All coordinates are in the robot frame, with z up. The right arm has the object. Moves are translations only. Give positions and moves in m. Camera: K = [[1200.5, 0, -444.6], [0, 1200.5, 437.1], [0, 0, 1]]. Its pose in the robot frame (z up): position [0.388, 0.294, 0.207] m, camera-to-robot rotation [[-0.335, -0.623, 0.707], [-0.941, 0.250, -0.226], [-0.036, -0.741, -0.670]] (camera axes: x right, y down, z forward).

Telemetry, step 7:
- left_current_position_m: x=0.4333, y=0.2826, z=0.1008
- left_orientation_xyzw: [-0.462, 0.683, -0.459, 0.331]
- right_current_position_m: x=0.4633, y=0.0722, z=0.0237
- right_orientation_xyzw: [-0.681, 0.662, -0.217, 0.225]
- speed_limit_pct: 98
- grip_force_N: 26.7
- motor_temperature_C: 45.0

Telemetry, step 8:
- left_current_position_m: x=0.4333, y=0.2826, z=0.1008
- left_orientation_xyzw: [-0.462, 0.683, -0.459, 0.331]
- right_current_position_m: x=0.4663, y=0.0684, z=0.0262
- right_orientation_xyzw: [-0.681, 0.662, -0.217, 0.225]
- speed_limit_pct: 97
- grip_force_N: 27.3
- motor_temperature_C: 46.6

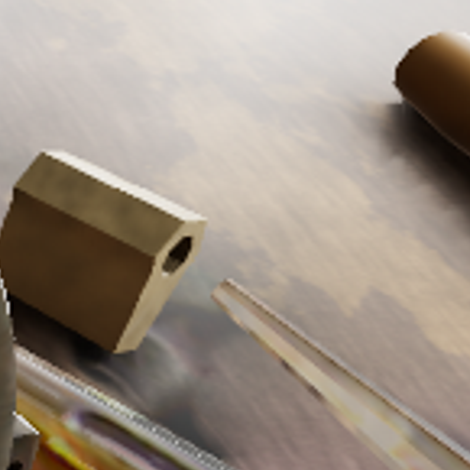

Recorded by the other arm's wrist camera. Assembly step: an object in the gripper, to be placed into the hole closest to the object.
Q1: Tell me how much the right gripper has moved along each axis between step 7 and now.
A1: x=0.0030, y=-0.0038, z=0.0025
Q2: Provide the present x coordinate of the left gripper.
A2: 0.4333
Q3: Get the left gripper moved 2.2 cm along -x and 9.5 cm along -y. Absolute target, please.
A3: x=0.4113, y=0.1876, z=0.1008
